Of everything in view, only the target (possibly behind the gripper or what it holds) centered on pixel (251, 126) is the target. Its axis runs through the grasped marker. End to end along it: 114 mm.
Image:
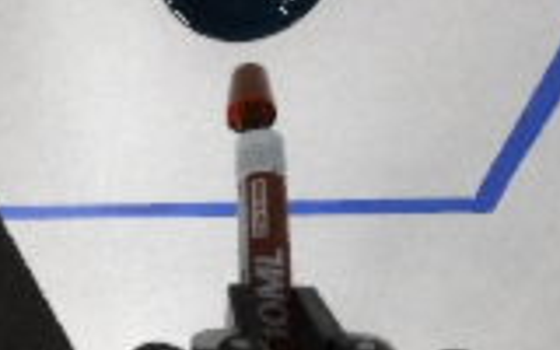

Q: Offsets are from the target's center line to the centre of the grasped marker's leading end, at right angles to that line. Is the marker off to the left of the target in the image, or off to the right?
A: It's off to the right.

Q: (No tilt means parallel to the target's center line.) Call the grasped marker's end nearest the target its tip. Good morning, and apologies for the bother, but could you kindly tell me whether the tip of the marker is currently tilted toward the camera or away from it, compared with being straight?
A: Toward

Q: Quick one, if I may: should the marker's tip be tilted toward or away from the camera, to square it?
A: Away

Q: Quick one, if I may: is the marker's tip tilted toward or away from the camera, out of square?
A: Toward
